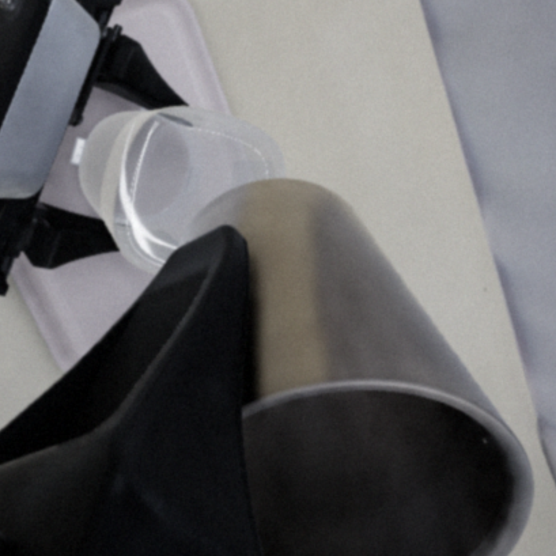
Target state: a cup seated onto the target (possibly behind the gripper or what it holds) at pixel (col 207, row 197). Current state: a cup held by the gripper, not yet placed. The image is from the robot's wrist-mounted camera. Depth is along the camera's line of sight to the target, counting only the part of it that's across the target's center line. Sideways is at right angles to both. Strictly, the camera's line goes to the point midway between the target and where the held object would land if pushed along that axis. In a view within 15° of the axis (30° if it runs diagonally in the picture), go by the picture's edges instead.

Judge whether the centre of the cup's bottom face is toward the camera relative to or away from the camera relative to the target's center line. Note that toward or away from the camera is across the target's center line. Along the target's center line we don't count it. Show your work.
Leading end at x=274, y=270, target at x=207, y=197
Gap along the axis ≈ 20.0 mm
Pushed straight on, it lands at x=252, y=256
Its miss has a component of 67.4 px away from the camera
Scale that way ≈ 2.42 px/mm
Offset = 67.4 / 2.42 = 27.9 mm
=> away

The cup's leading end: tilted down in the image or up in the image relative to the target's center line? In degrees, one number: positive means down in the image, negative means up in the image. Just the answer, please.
-23

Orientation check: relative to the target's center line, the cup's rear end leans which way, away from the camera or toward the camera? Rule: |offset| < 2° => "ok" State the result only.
toward

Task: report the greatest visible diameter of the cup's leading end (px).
201

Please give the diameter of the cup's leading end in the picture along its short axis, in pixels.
169

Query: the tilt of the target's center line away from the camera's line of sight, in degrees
19
